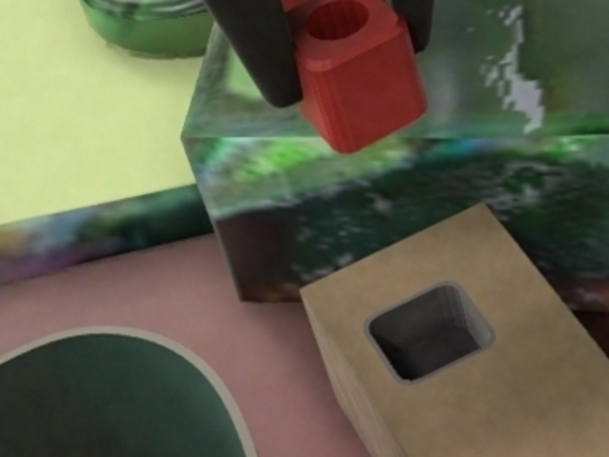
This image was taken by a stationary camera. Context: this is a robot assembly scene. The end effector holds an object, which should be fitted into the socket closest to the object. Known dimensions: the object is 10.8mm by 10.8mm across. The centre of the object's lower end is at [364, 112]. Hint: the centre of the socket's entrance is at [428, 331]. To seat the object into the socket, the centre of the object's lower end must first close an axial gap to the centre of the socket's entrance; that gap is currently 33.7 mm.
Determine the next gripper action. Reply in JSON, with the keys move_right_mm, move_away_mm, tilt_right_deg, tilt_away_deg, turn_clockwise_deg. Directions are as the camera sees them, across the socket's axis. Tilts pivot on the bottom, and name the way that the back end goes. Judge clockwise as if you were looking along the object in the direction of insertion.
{"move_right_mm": 0.2, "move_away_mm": 0.1, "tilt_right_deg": 1, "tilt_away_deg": -1, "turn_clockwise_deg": 3}

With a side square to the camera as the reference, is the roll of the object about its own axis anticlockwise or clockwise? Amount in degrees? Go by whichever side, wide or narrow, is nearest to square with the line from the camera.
17 deg anticlockwise
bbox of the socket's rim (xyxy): [362, 280, 495, 386]
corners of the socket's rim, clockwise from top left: [362, 323], [451, 280], [495, 340], [404, 386]
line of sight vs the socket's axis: 44 deg
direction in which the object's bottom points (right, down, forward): [0.17, 0.69, 0.70]
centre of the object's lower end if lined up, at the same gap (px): [367, 111]
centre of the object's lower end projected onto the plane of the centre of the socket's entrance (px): [426, 333]
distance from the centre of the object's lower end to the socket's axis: 0.3 mm
